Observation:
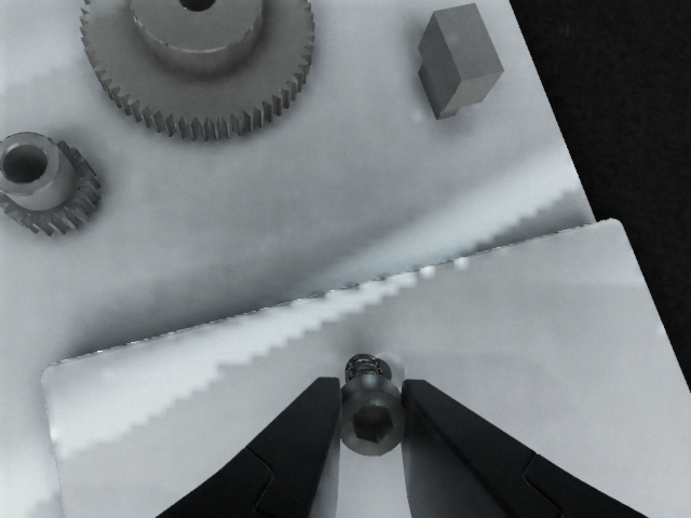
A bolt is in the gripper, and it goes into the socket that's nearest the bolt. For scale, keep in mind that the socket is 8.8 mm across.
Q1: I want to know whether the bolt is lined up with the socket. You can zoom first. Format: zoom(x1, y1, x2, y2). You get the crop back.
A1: zoom(270, 280, 420, 430)
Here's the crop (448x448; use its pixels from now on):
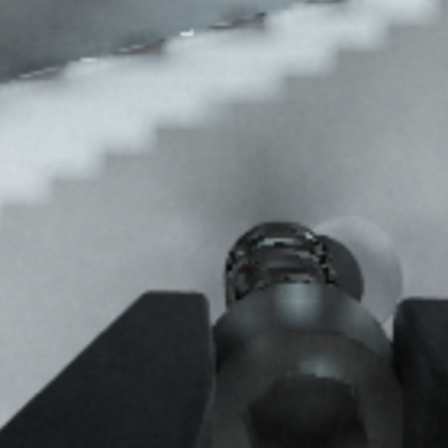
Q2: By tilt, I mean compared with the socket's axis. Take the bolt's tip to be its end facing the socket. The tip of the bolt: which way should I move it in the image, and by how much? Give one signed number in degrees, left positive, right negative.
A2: 6°
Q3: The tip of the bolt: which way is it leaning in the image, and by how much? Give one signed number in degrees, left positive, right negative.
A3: -6°
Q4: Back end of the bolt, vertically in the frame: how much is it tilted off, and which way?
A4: 22°, down
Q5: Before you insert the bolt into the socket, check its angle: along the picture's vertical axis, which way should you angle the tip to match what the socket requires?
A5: Down
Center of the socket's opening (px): [346, 276]
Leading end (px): [277, 271]
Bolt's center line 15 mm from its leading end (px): [290, 345]
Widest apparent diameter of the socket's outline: 115 px
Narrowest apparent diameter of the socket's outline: 108 px
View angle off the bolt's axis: 19°
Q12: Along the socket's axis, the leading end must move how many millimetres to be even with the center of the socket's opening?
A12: Unclear from nearly end-on: about 0 to 9 mm. A look from the side would help.
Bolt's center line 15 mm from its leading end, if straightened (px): [315, 257]
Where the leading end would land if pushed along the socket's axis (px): [264, 276]
